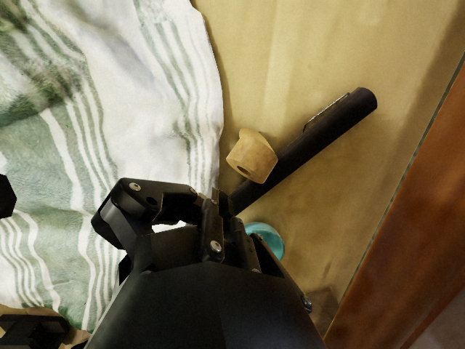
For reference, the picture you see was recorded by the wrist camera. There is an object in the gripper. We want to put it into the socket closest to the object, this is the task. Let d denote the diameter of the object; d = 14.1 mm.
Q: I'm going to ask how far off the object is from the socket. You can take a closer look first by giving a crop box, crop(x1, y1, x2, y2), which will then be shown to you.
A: crop(180, 140, 280, 240)
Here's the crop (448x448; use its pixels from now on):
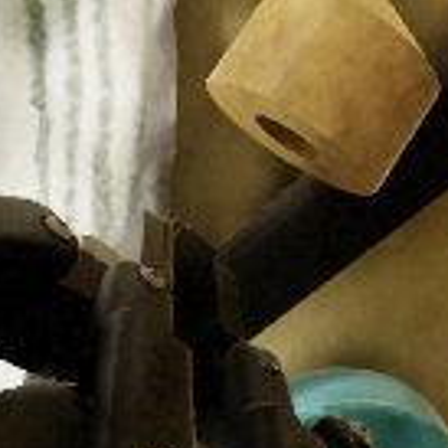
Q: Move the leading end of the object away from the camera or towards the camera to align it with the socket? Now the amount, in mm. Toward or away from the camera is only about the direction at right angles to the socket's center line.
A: Unclear from this view: somewhere between 8.0 mm towards and 6.0 mm away. I'd look again from closer, or from another side.
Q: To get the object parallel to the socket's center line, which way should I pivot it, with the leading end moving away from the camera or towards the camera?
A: towards
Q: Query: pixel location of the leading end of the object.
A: x=193, y=233
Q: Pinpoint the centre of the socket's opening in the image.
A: x=289, y=139
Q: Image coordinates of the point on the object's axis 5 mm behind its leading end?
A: x=180, y=252
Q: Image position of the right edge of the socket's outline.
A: x=323, y=162
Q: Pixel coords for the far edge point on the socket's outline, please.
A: x=283, y=146
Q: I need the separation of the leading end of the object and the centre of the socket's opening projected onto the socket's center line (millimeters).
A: 28.3
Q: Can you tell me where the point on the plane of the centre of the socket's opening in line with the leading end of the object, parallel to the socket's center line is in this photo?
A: x=264, y=127
